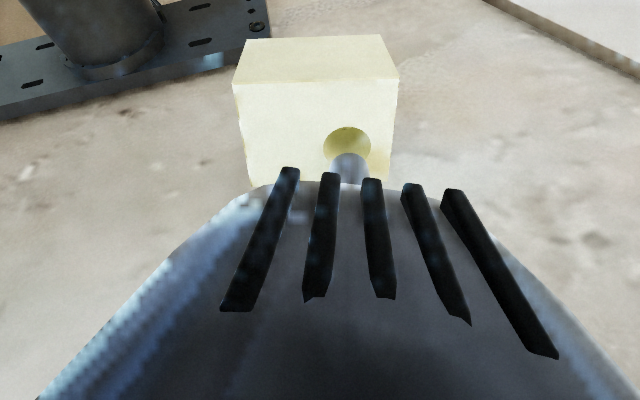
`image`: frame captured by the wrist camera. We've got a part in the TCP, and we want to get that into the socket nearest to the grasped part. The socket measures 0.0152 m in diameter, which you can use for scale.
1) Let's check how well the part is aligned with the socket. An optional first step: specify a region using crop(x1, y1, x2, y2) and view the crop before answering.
crop(250, 70, 430, 250)
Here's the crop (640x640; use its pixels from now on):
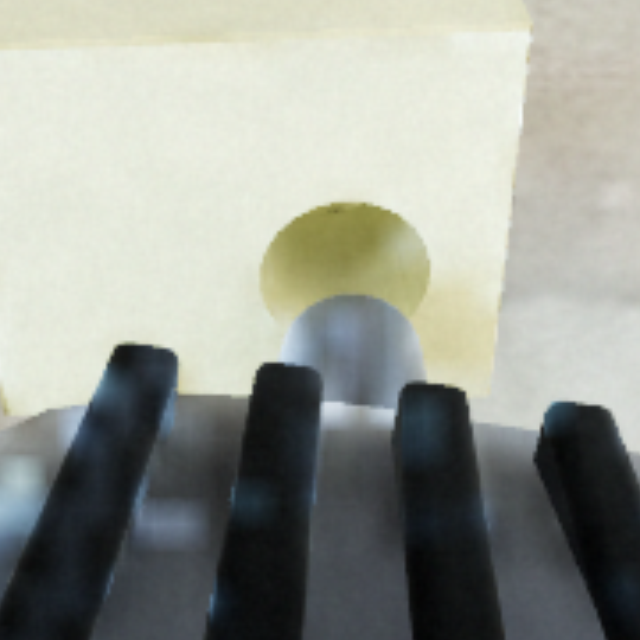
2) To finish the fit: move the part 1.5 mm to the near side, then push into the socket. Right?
Not yet. Swing the part's back end 4° right and 14° to the far side, pivoting on its leading end. Then make that move, and slide it straight in.
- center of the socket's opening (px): [344, 277]
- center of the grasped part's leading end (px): [351, 356]
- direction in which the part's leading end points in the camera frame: [0.08, -0.45, 0.89]
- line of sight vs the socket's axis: 33°
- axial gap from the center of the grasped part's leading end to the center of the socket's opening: 9.7 mm
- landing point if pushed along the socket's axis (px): [341, 292]
